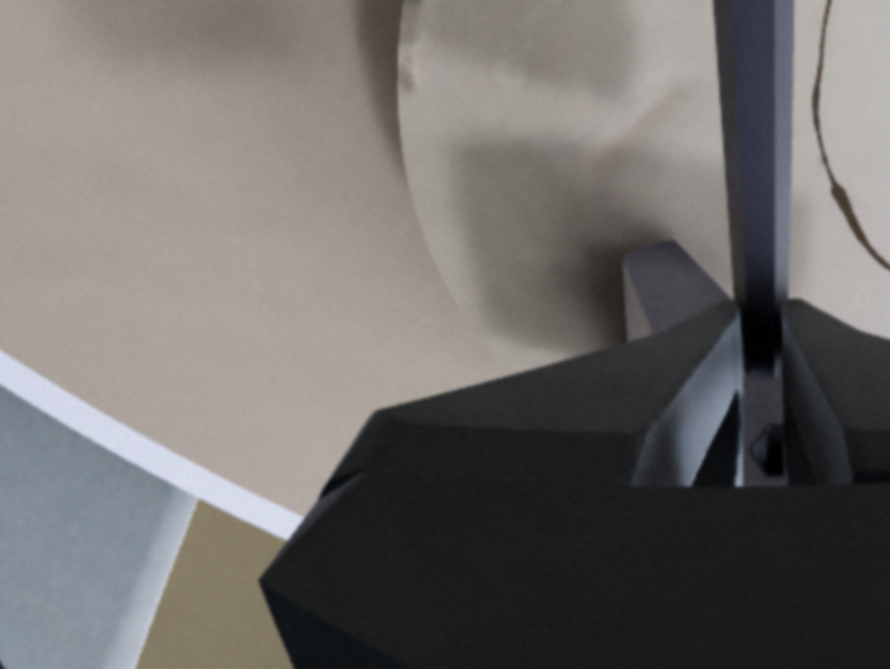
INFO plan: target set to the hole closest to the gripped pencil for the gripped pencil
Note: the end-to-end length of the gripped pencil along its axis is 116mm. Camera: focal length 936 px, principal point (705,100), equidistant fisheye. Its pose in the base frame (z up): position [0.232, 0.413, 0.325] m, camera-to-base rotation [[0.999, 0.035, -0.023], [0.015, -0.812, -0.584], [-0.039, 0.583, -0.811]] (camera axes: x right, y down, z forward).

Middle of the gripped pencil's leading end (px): (762,361)
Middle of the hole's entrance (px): (786,450)
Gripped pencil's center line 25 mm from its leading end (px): (760,275)
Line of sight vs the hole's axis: 33°
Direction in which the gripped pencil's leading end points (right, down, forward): [0.06, 0.66, 0.75]
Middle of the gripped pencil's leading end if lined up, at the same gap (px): (796,383)
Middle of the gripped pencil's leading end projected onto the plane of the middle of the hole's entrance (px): (755,429)

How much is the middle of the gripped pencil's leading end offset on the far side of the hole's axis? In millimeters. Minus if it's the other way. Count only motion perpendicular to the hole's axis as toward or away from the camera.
3.3

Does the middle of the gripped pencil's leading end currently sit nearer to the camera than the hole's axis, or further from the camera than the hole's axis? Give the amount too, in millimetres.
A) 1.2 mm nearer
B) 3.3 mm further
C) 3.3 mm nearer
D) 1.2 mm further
B

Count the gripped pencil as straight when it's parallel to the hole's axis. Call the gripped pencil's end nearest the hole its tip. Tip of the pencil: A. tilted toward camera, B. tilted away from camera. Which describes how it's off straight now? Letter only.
B

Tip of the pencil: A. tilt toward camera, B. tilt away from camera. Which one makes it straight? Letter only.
A

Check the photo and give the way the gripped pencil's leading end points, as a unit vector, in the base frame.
[0.06, -0.97, -0.23]

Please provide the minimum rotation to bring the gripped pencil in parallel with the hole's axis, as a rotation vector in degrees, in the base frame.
[-13, 0, -4]

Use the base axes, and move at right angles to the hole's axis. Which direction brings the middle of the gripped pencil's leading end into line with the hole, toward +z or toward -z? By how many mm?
3.9 mm +z

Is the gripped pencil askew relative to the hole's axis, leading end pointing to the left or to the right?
Right

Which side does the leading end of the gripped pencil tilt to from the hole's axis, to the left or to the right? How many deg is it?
2° right
